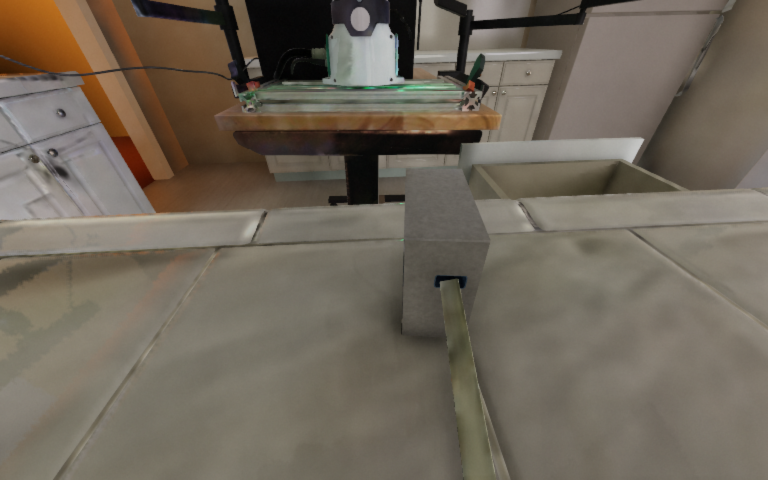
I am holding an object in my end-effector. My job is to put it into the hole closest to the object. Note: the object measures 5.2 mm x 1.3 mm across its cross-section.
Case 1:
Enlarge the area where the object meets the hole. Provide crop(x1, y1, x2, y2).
crop(360, 220, 540, 400)
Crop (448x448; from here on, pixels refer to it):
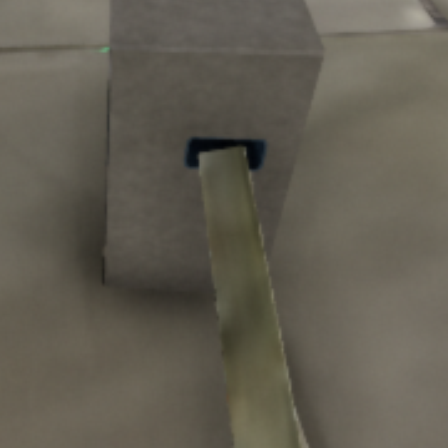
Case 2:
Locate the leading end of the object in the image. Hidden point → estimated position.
(221, 153)
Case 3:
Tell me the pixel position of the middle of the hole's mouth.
(225, 154)
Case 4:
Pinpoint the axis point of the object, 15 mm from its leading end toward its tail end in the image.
(240, 274)
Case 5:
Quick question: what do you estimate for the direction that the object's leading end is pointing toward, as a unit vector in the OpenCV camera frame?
[0.06, -0.66, 0.75]
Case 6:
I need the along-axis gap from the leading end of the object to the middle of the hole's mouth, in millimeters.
3
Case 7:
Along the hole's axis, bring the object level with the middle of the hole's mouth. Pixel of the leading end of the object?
(218, 132)
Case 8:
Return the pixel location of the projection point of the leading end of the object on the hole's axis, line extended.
(228, 175)
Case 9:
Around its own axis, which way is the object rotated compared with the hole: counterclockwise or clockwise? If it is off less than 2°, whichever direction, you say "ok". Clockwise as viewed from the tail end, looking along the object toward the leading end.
counterclockwise
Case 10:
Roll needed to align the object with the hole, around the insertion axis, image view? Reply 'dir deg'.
cw 18
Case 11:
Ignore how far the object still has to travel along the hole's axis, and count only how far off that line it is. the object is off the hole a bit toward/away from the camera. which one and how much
toward, 4 mm
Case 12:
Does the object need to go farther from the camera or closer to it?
Farther from the camera, by 4 mm.
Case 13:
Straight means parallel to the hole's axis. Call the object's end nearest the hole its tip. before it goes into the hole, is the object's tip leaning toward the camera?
yes
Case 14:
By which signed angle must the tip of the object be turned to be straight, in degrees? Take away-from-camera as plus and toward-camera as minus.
+5°
